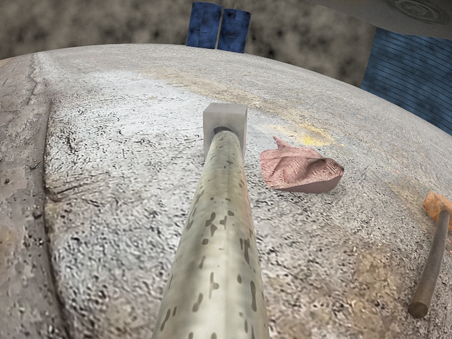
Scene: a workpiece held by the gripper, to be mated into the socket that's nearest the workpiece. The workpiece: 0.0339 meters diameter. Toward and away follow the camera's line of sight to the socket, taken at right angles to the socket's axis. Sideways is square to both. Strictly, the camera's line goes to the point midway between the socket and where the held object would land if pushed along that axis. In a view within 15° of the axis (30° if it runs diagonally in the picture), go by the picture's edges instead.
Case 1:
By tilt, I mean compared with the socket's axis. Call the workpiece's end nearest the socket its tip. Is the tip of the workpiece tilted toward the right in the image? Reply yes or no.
no
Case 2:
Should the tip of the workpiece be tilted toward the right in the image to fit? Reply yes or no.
yes
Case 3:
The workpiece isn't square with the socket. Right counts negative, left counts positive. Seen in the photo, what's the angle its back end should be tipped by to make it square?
3.6°
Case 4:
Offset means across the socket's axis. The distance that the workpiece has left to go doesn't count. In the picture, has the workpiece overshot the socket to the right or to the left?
It has overshot to the right.
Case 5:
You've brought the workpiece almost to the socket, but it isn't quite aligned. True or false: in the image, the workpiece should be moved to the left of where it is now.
True
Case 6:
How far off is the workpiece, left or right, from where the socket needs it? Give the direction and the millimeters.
6.5 mm right
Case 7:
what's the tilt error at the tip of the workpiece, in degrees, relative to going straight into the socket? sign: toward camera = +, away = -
-12.8°
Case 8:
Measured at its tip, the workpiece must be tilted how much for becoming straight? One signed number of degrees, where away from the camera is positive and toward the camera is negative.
-12.8°
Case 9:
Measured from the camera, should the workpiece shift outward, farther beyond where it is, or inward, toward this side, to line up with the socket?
Outward
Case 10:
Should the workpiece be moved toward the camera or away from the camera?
away from the camera
